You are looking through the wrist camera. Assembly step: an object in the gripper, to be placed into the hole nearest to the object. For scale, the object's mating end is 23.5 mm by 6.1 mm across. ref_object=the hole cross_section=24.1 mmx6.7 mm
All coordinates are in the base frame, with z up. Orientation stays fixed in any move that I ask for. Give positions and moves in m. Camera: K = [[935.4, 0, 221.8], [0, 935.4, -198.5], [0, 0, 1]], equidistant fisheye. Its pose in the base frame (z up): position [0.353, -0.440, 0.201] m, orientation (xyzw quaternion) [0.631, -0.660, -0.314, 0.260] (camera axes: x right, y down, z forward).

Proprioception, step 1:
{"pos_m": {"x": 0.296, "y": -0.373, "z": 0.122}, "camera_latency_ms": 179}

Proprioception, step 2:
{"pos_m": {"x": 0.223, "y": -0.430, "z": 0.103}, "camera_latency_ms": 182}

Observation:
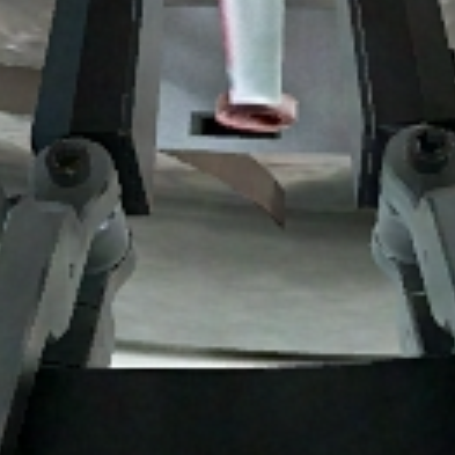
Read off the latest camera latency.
182 ms
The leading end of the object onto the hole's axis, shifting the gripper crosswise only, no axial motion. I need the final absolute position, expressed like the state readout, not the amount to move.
{"x": 0.223, "y": -0.423, "z": 0.104}
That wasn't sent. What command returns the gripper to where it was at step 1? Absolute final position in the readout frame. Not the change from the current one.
{"x": 0.296, "y": -0.373, "z": 0.122}
